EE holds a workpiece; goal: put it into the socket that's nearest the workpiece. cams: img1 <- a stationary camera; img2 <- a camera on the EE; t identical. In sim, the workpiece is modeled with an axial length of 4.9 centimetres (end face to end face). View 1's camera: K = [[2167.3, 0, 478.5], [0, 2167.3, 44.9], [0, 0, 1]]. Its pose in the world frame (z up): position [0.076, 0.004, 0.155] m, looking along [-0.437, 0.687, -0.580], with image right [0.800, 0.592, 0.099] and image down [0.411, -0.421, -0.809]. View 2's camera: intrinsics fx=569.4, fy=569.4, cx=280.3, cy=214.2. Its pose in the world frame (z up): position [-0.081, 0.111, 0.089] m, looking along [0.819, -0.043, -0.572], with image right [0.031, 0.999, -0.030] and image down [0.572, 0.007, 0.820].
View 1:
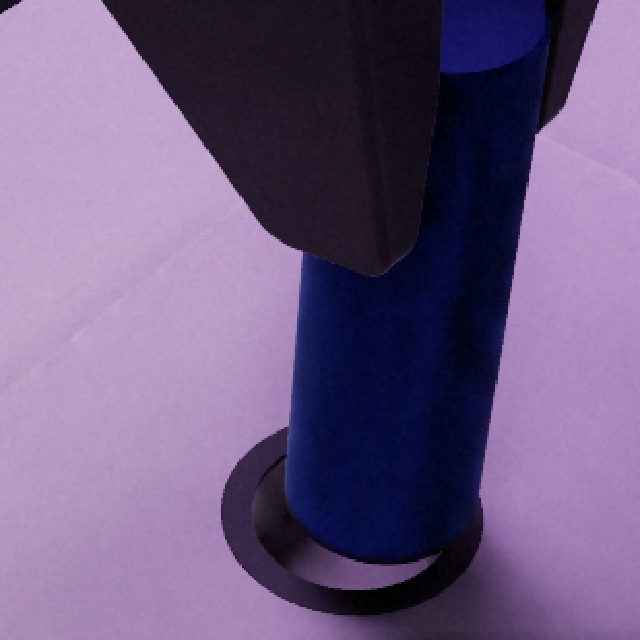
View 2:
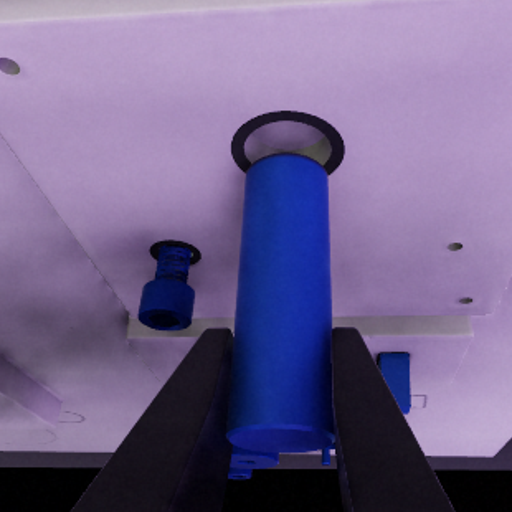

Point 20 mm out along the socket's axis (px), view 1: (369, 338)
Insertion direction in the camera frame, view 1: [-0.10, 0.81, 0.58]
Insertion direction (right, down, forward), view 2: [0.03, -0.82, 0.57]
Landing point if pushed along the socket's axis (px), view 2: (287, 161)
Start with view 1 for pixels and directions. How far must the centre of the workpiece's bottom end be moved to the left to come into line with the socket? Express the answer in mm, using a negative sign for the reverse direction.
2.2
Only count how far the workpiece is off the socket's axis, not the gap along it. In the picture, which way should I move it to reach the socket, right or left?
left
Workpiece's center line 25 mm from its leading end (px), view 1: (407, 267)
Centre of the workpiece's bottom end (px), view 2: (286, 177)
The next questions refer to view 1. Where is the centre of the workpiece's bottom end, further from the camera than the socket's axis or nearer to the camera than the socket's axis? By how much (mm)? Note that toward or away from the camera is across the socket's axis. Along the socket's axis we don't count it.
Nearer, 1.7 mm
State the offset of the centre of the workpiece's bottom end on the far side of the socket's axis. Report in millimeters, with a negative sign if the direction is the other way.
-1.7
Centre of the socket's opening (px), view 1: (353, 510)
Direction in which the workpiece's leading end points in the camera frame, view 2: [0.02, -0.82, 0.57]
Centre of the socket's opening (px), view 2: (287, 151)
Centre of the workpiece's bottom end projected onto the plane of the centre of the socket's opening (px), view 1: (377, 528)
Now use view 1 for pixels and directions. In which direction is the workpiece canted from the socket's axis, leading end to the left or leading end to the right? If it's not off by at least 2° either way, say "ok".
ok
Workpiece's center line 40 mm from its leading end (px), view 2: (282, 380)
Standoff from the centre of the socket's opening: 4.3 mm
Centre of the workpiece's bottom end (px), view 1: (381, 493)
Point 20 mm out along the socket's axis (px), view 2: (284, 238)
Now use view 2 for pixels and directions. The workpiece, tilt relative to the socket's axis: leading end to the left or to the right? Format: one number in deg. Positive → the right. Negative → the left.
0
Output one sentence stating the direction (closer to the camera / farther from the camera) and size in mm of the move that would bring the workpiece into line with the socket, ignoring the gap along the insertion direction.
Move it 2.8 mm closer to the camera.
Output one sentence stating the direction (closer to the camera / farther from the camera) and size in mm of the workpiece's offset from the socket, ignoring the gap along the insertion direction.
The workpiece is 2.8 mm farther from the camera.
